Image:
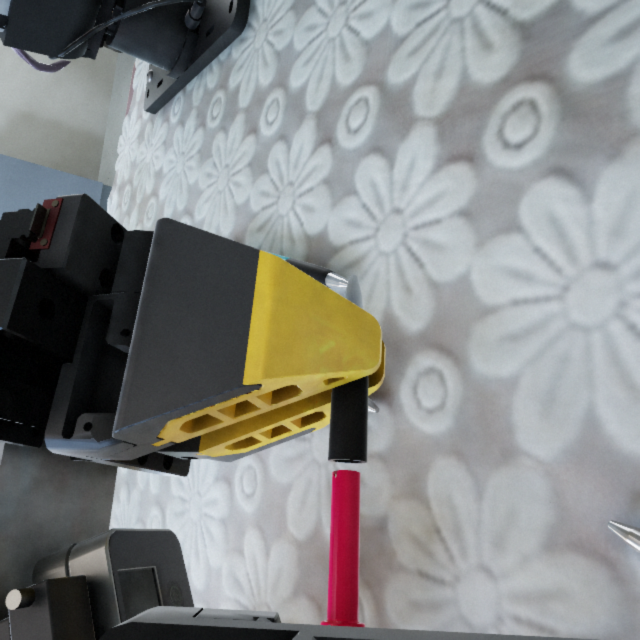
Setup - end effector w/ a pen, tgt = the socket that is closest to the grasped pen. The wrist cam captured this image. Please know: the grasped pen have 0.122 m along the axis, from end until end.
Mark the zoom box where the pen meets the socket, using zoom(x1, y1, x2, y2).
zoom(270, 440, 420, 590)
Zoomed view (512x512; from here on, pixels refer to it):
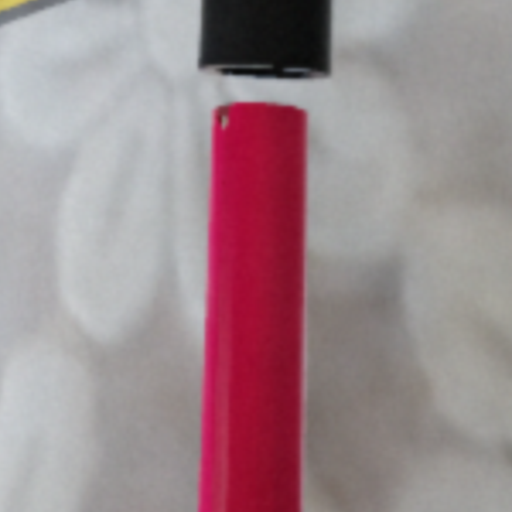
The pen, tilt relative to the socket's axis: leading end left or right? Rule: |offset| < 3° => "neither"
neither
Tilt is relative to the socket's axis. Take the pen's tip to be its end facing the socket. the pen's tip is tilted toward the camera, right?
no
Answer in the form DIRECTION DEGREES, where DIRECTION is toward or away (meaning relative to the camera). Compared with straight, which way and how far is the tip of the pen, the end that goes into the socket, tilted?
away 7
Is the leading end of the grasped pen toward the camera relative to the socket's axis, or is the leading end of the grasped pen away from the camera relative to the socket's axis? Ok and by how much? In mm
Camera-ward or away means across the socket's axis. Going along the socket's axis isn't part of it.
Can't tell exactly from this view: somewhere between 2 mm toward and 9 mm away. A closer look or another angle would help.
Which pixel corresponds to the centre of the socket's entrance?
(264, 73)
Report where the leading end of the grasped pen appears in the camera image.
(260, 112)
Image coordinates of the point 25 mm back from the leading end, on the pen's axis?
(252, 464)
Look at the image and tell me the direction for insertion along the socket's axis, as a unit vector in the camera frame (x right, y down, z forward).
[0.05, -0.94, 0.35]
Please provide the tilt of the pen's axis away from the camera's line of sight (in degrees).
79°
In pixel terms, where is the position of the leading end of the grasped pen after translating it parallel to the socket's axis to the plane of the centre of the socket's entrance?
(262, 72)
